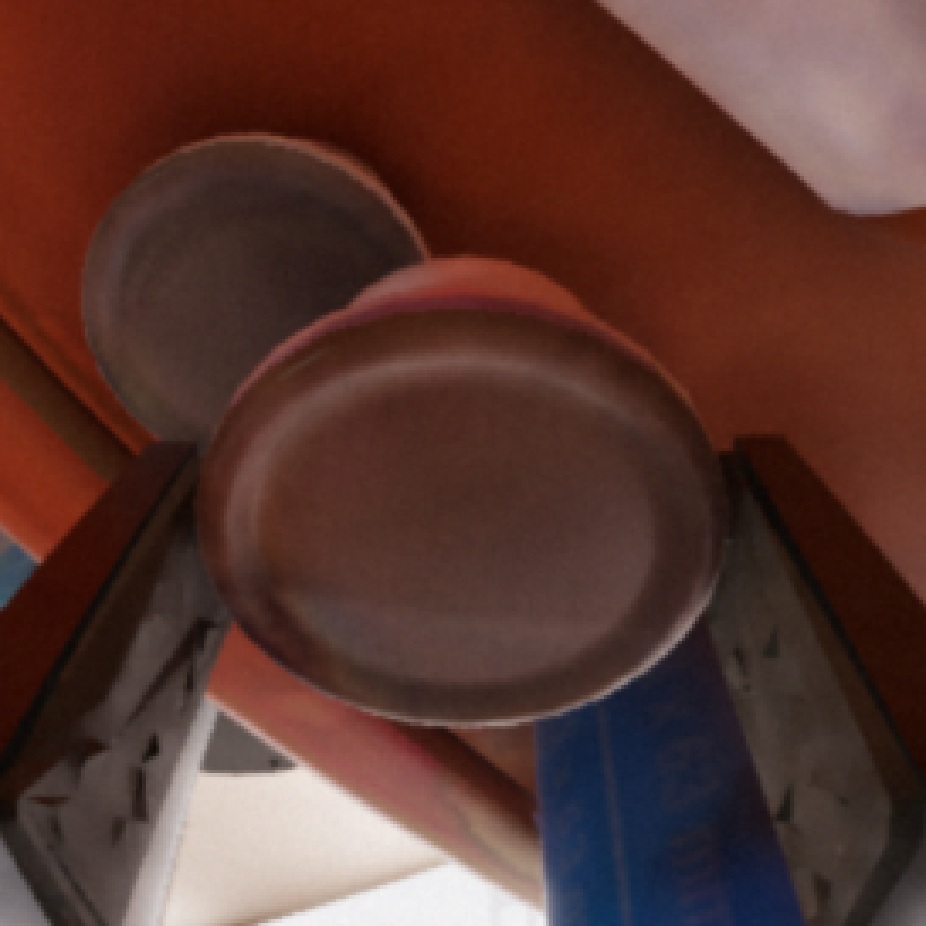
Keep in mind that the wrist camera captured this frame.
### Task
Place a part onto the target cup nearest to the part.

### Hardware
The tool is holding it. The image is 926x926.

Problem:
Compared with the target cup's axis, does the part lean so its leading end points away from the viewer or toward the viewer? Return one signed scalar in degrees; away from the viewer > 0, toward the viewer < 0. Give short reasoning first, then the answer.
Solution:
If it were straight, the part would be seen about 31° from end-on
It's seen about 30° from end-on
Its back end leans 31 - 30 = 1° toward the viewer, so its leading end points away from the viewer
So: +1
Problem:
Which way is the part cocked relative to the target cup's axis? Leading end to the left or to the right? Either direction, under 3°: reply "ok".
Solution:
ok
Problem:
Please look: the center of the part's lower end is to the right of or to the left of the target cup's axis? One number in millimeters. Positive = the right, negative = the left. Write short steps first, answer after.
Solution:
Leading end at (466, 394), target cup at (249, 330)
Gap along the axis ≈ 7.4 mm
Pushed straight on, it lands at (467, 358)
Its miss has a component of 219.0 px to the right
Scale that way ≈ 9.29 px/mm
Offset = 219.0 / 9.29 = 23.6 mm
So: +23.6
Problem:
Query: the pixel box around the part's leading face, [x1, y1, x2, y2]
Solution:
[317, 253, 616, 512]
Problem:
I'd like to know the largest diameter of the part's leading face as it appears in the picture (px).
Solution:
300
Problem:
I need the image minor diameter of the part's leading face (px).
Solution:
260
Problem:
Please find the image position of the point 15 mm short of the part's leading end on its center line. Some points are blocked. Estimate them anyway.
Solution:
(463, 482)
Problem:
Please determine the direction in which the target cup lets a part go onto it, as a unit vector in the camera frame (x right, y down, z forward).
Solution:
[-0.04, -0.55, 0.83]
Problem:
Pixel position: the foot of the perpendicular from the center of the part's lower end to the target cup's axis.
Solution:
(231, 364)
